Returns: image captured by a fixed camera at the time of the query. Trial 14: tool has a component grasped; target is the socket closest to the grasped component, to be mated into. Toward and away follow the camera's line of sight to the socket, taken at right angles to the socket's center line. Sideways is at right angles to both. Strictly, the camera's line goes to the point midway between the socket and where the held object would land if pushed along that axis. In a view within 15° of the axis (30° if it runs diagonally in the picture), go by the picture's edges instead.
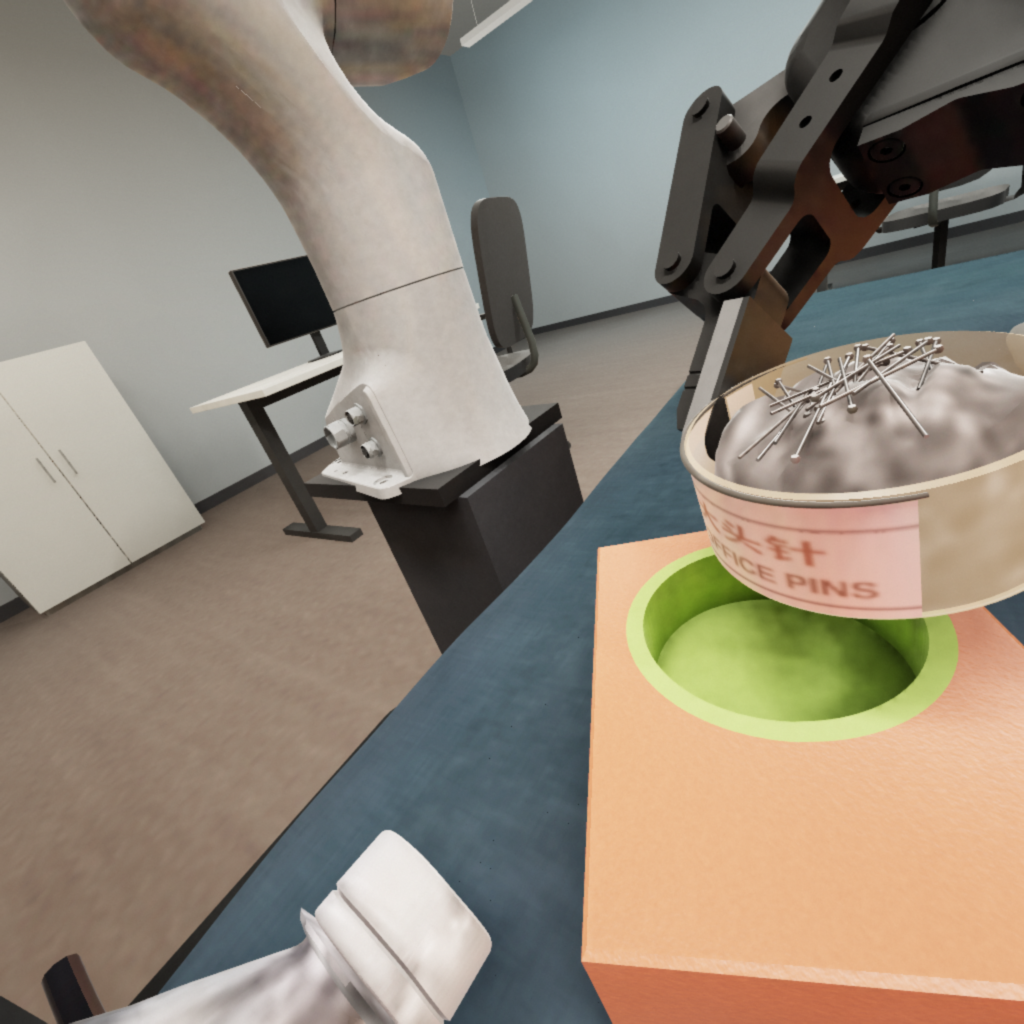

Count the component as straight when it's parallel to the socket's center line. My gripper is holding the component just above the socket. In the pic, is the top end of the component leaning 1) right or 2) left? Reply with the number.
2
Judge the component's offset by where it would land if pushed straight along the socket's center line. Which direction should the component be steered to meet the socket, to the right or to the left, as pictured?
It should be steered to the left.
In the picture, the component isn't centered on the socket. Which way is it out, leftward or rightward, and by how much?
Rightward, 18.8 mm
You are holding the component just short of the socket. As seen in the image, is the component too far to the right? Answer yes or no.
Yes
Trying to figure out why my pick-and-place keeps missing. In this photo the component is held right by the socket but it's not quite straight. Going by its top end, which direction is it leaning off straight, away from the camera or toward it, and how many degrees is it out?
Toward the camera, 5°
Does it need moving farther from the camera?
Yes.
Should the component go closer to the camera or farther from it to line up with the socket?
Farther
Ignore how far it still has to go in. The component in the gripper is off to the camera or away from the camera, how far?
To the camera, 1.4 mm.
